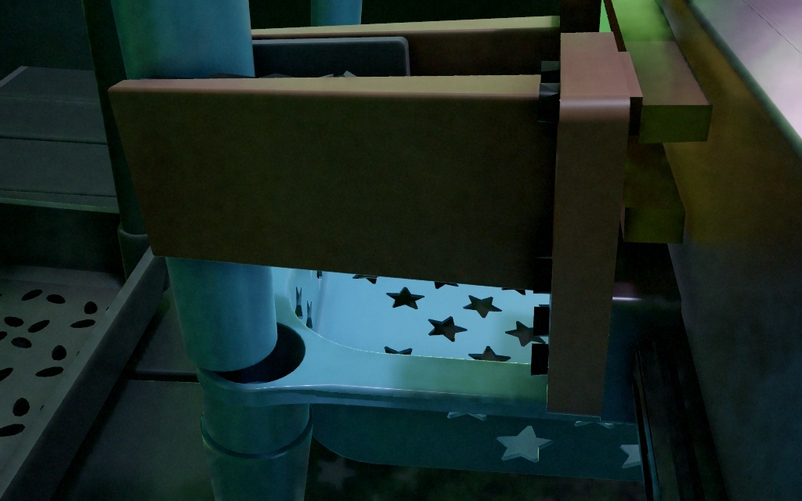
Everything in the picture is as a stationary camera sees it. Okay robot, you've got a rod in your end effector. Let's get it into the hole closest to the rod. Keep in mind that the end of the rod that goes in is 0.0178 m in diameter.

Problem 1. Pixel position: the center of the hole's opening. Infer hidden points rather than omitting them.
(255, 349)
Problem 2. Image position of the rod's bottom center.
(232, 346)
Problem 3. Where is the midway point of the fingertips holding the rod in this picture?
(188, 137)
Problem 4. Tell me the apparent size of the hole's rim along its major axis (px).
100 px
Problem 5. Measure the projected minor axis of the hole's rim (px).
63 px
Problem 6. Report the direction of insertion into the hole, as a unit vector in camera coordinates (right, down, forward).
[-0.08, 0.85, 0.52]
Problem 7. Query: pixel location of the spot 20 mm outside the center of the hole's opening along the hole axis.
(253, 265)
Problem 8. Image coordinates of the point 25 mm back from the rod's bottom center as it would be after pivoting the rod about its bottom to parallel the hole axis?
(226, 236)
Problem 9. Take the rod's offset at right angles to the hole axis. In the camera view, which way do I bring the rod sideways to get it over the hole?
To the right
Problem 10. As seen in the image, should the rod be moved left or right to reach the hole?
Right
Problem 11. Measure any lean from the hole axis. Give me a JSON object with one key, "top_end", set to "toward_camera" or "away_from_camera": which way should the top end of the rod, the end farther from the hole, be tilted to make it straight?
{"top_end": "toward_camera"}
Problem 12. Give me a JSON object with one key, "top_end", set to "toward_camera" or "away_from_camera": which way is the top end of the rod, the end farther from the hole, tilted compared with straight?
{"top_end": "away_from_camera"}
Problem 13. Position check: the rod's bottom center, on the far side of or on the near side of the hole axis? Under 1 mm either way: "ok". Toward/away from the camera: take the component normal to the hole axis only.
ok
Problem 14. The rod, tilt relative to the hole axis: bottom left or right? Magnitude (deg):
Right, 4°
